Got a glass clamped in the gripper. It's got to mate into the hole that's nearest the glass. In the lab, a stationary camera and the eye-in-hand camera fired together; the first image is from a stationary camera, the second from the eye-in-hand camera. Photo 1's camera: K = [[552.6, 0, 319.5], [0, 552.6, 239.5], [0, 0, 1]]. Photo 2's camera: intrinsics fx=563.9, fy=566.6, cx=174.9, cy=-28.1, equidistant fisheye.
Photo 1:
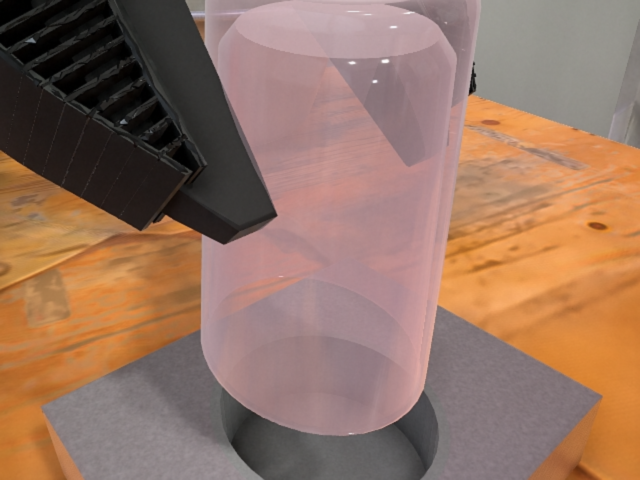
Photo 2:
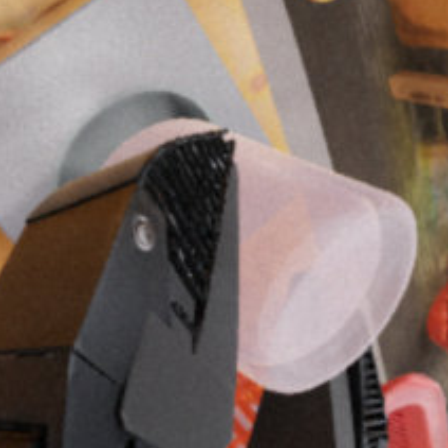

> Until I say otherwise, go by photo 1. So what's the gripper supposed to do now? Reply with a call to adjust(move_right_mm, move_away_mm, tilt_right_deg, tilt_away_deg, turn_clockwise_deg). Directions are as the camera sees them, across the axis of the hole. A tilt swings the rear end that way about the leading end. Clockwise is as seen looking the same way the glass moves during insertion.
adjust(4.2, 0.4, -3, 3, 0)
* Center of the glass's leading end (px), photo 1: (311, 344)
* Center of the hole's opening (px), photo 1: (326, 406)
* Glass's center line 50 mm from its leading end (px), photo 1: (322, 181)
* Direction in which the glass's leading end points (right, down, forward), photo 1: [-0.06, 0.84, 0.54]
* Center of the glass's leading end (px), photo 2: (164, 199)
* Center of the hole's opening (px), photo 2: (140, 169)
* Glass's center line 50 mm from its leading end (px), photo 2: (245, 246)
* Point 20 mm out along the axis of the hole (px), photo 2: (160, 185)
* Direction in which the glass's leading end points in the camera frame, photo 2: [-0.47, 0.07, 0.88]
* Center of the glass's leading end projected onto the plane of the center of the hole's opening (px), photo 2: (139, 179)
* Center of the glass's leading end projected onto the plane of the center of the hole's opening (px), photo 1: (312, 407)
